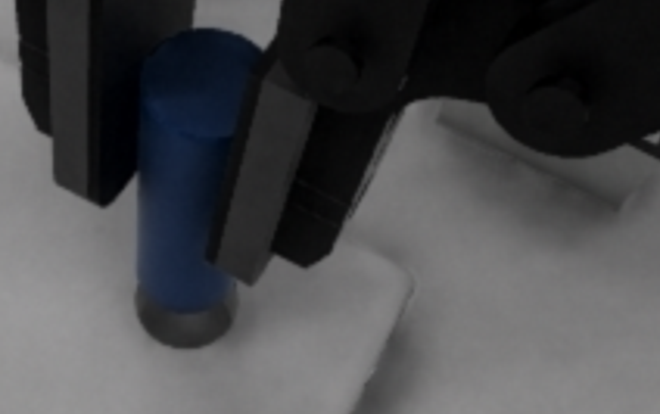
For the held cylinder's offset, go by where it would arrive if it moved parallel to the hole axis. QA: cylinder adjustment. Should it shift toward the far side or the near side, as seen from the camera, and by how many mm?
Near side, 2.3 mm
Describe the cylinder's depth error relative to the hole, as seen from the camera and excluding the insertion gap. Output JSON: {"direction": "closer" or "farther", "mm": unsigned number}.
{"direction": "farther", "mm": 2.3}
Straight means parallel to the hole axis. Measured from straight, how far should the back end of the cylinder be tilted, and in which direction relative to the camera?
3°, toward the camera
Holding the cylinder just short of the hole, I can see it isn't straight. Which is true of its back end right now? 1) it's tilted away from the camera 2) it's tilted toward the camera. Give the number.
1
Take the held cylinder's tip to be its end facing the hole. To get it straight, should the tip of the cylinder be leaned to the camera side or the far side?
Lean it 3° to the far side.
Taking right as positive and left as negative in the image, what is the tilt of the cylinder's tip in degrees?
-2°
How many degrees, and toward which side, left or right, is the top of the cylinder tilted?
2 degrees, right
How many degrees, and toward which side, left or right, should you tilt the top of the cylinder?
2 degrees, left
